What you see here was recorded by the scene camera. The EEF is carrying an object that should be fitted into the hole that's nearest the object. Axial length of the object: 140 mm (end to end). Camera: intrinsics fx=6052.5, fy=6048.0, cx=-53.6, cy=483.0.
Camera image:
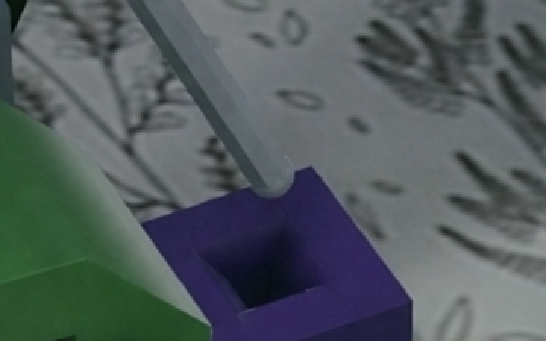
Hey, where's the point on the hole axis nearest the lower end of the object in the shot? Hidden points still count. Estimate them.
[260, 185]

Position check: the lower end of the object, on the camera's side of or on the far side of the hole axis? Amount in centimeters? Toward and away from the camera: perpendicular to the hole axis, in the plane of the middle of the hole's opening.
camera's side, 0.03 cm

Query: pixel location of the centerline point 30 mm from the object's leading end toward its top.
[175, 33]

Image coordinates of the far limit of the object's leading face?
[277, 170]

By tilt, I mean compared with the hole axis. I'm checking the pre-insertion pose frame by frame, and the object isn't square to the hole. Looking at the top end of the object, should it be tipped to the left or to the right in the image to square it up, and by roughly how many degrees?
To the right, about 22°

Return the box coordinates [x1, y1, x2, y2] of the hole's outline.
[195, 221, 327, 310]

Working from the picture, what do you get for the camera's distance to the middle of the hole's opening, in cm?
69.4 cm

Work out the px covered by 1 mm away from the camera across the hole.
5.9

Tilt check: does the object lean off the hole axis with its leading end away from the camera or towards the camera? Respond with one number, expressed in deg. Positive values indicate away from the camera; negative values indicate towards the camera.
10

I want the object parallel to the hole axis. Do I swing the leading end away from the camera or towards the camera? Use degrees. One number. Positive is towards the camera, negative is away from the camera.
10

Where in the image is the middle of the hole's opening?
[261, 265]

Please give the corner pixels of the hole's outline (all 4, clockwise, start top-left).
[195, 250], [283, 221], [327, 280], [238, 310]

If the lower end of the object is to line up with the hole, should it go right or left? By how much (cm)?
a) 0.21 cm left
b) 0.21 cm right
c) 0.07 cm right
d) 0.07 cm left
a

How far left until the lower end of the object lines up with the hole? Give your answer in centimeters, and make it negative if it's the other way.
0.21

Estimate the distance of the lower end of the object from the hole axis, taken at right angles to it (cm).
0.21 cm
